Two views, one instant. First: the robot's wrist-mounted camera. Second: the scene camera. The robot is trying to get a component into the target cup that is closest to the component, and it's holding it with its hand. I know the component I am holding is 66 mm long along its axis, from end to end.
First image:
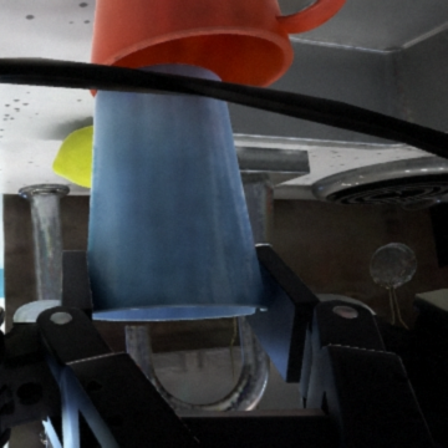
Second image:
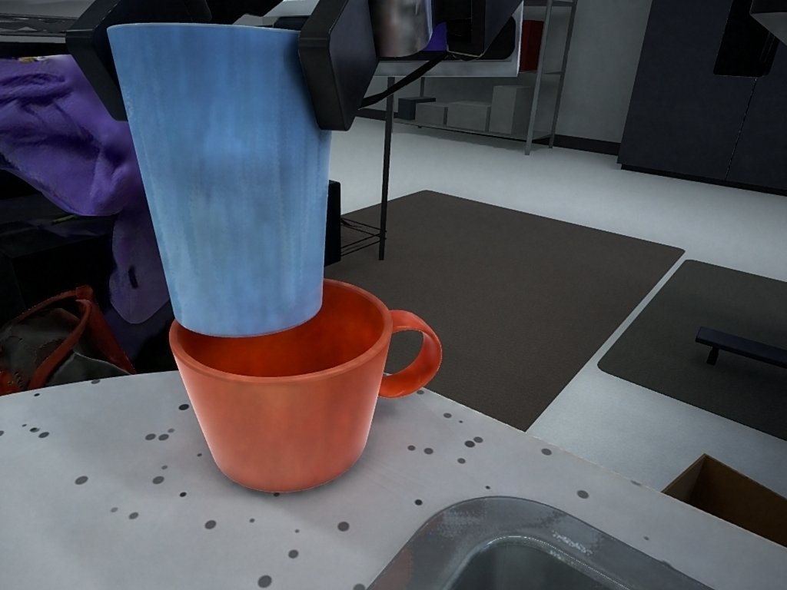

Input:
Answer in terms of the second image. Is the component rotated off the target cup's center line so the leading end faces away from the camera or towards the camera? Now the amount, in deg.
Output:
5° towards
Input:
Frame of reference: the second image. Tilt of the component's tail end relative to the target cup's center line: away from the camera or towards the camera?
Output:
away
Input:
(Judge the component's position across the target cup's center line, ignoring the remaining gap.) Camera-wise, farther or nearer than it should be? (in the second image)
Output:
Farther
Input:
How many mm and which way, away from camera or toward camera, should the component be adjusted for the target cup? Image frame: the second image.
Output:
2.2 mm toward the camera.
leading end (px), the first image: [157, 93]
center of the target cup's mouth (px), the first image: [187, 79]
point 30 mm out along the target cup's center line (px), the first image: [197, 177]
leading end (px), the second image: [250, 308]
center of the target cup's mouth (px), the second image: [284, 318]
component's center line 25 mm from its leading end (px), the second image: [243, 216]
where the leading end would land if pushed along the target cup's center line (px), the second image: [251, 317]
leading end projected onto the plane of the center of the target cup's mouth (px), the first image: [156, 84]
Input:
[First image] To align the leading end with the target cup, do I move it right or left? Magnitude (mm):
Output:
9.0 mm right
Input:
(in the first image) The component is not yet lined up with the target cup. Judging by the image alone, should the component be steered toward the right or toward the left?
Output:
Toward the right
